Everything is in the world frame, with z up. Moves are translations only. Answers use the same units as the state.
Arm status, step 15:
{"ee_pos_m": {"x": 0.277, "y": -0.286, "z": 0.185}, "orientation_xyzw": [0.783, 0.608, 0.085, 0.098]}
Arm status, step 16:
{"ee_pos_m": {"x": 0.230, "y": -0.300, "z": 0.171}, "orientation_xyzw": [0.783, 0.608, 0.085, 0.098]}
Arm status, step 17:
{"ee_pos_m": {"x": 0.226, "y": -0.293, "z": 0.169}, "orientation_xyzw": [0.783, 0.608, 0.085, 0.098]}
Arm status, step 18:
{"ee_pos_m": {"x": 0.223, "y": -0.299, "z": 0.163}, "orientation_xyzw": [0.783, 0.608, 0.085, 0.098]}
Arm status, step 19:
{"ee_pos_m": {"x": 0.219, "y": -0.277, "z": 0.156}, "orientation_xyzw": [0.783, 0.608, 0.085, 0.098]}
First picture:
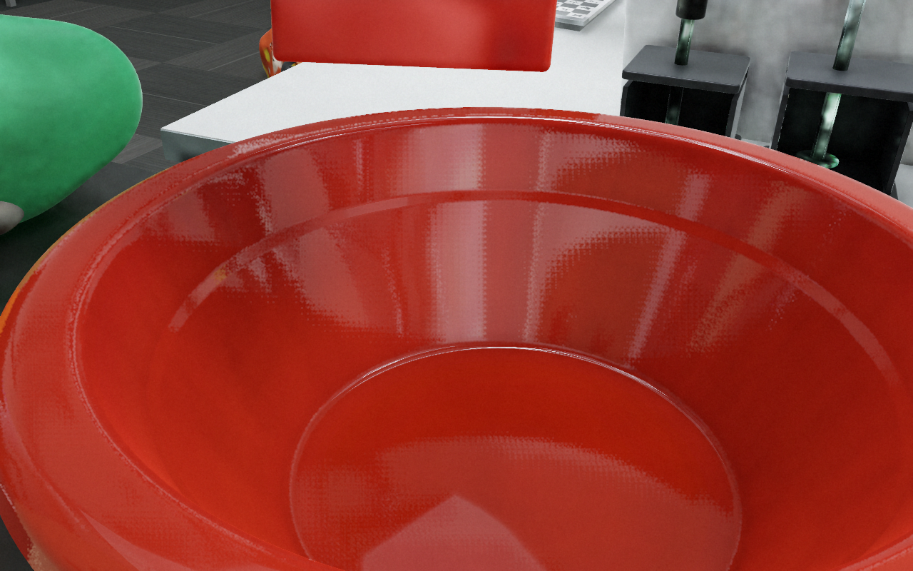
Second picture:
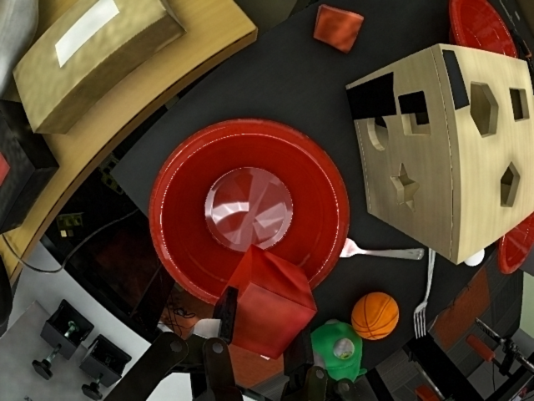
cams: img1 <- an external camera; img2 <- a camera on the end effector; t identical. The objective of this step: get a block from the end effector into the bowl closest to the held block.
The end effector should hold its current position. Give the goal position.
{"x": 0.219, "y": -0.277, "z": 0.156}
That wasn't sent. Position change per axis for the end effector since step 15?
{"x": -0.058, "y": 0.009, "z": -0.029}
